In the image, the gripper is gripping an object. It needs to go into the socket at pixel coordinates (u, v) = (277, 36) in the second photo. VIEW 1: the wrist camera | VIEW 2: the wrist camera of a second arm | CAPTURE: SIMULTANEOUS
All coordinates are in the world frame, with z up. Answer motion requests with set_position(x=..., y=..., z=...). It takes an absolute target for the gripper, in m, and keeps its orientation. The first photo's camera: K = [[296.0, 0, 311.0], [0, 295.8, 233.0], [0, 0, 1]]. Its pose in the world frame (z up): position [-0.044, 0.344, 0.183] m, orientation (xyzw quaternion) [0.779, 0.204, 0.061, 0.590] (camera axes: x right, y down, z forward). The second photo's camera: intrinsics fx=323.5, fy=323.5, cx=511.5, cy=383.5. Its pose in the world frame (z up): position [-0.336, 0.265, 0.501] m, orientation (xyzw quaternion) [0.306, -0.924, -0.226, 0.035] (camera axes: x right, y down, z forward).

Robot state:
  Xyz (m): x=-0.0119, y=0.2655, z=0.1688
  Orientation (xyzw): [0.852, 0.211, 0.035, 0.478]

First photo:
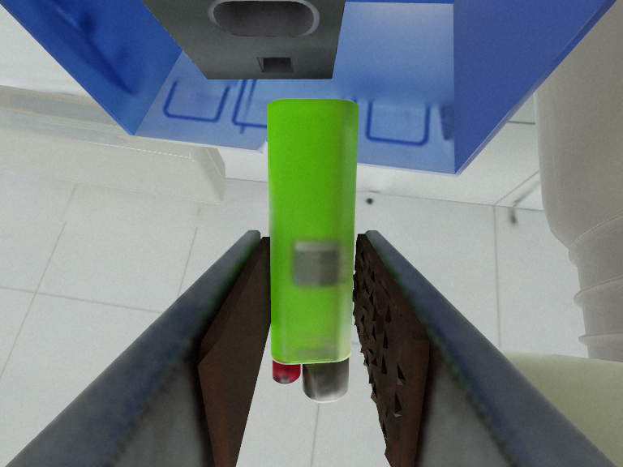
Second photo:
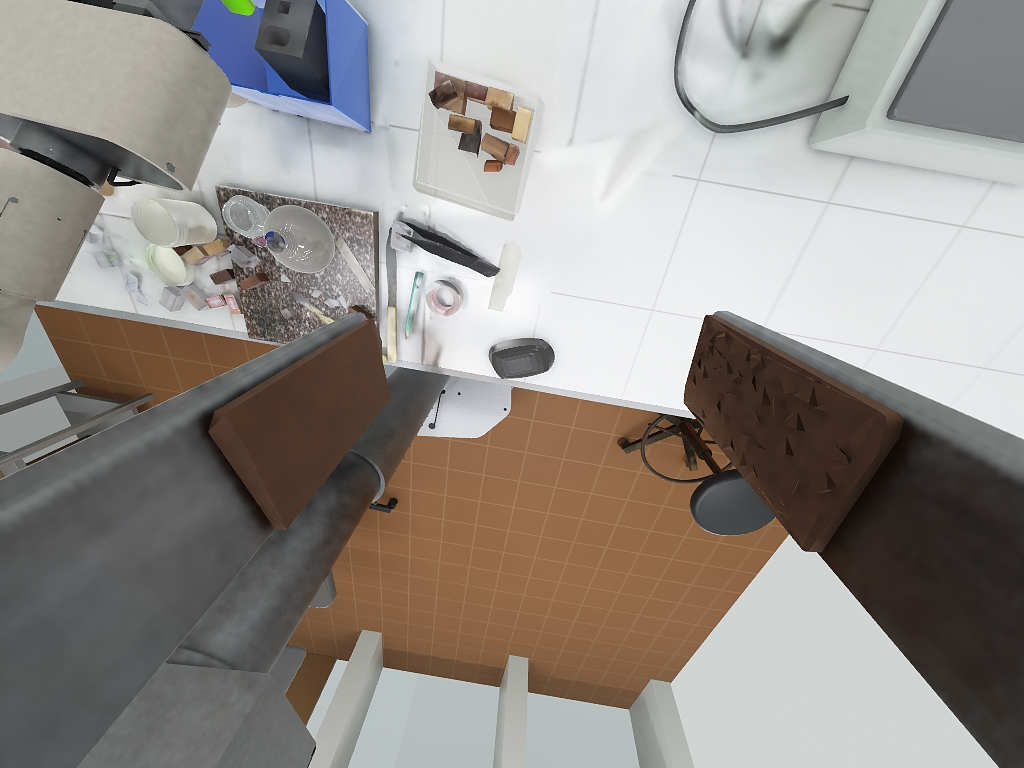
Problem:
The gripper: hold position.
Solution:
set_position(x=-0.0119, y=0.2655, z=0.1688)
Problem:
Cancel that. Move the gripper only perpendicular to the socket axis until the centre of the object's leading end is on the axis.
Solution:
set_position(x=-0.0234, y=0.2602, z=0.1706)
